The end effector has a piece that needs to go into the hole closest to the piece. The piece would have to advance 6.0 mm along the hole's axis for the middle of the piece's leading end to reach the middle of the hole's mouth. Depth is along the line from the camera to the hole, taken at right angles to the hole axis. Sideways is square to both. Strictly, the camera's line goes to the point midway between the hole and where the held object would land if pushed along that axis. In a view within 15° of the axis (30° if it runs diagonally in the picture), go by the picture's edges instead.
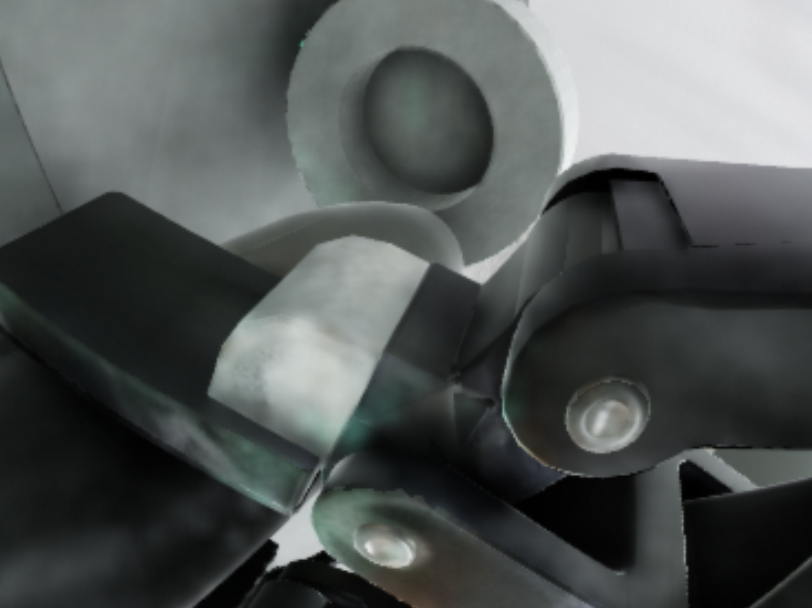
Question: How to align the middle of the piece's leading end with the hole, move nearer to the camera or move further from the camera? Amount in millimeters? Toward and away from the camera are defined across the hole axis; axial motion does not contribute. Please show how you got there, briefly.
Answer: Leading end at (412, 258), hole at (411, 131)
Gap along the axis ≈ 6.0 mm
Pushed straight in, it lands at (423, 247)
Its miss has a component of 64.2 px further from the camera
Scale that way ≈ 3.89 px/mm
Offset = 64.2 / 3.89 = 16.5 mm
So: nearer, 16.5 mm

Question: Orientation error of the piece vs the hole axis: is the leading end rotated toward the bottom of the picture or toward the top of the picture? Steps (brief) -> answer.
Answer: Leading end at (412, 258)
50 mm back along its center line: (274, 355)
If it were straight, that would be at (281, 383)
The difference has a component of 27.4 px toward the top of the picture
At about 6.31 px/mm, that's 27.4 / 6.31 = 4.3 mm
Its tail end leans asin(4.3 / 50) = 5° that way, so its leading end points toward the bottom of the picture
So: down

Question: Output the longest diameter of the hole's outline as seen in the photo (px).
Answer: 170 px

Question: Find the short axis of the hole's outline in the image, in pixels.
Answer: 150 px

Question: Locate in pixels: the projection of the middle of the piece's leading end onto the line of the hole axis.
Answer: (400, 137)

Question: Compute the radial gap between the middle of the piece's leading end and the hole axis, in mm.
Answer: 27.4 mm
